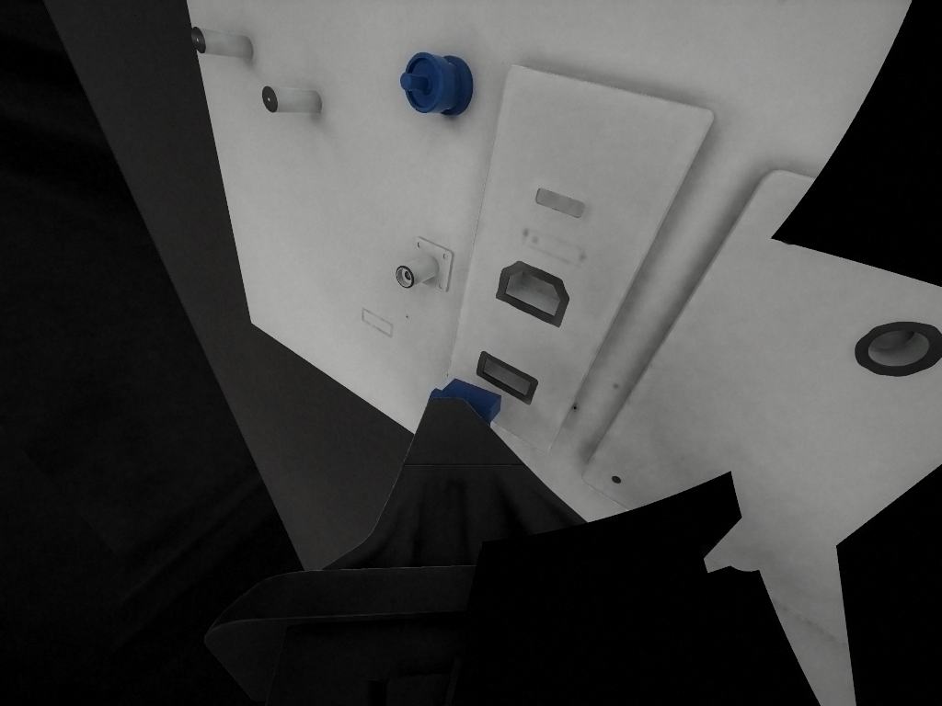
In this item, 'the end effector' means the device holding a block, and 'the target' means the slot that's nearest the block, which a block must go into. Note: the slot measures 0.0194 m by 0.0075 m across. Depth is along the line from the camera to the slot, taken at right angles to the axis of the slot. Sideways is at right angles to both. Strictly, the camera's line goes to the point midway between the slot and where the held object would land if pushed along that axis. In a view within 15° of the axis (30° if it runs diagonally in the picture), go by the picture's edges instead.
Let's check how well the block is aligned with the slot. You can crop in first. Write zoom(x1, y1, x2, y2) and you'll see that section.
zoom(450, 320, 570, 440)
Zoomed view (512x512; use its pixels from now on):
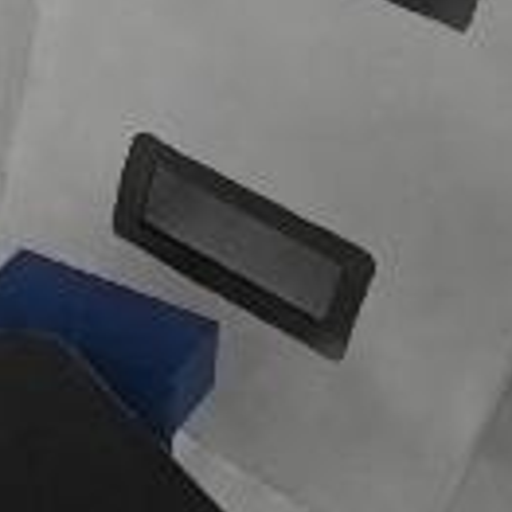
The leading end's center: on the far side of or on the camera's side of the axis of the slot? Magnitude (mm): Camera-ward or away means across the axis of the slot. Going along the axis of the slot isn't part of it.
far side, 0.3 mm
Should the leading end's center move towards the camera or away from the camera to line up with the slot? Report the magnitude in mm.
towards, 0.3 mm
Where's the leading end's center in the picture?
[116, 315]
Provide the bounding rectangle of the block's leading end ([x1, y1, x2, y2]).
[21, 246, 219, 386]
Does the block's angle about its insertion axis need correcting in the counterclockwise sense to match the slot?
No.
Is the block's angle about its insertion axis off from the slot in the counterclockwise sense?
Yes.
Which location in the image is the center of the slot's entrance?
[236, 244]
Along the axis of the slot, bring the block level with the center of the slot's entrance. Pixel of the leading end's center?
[211, 222]
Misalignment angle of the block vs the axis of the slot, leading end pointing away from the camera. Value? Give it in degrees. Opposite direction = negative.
0
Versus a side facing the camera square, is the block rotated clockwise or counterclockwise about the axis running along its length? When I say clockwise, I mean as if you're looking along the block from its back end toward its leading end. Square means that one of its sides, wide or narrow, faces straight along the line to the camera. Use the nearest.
counterclockwise
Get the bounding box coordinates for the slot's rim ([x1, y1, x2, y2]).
[136, 161, 344, 329]
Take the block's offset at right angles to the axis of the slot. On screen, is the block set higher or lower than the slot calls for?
higher
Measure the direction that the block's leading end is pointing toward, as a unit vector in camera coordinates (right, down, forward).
[0.51, -0.45, 0.73]
